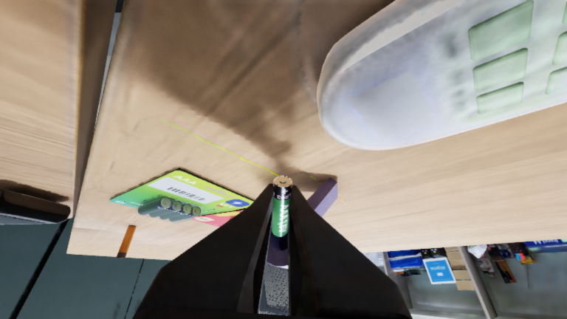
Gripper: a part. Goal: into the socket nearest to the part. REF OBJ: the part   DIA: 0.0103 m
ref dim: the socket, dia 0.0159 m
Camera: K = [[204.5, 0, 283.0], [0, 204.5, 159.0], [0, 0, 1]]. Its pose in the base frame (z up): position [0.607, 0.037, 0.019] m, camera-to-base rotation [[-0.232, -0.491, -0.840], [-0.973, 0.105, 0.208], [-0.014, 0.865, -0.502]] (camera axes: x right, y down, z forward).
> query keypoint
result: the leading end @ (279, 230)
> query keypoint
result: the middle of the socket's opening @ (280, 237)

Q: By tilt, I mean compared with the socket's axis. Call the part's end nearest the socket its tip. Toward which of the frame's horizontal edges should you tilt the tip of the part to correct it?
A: Toward the top edge

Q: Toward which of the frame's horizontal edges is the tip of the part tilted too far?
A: Toward the bottom edge

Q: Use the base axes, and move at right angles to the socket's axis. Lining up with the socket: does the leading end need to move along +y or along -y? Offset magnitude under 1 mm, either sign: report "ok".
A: ok

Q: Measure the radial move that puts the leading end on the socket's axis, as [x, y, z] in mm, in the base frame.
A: [0.0, 0.1, 3.9]

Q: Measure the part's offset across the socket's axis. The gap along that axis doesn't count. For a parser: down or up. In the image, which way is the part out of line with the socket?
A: up

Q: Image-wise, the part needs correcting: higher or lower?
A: Lower

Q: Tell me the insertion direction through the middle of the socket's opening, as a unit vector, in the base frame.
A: [-1.00, 0.00, 0.00]

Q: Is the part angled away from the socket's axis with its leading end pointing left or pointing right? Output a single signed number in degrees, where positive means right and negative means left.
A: -15.2

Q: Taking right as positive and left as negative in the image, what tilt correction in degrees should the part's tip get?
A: 15.2°
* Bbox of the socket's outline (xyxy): [269, 225, 292, 250]
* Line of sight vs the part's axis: 35.0 deg
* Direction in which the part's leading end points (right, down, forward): [-0.05, 0.81, 0.59]
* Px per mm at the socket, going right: 1.5
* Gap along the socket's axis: 4 mm
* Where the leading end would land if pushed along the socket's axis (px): (281, 231)
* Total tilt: 28.7 deg
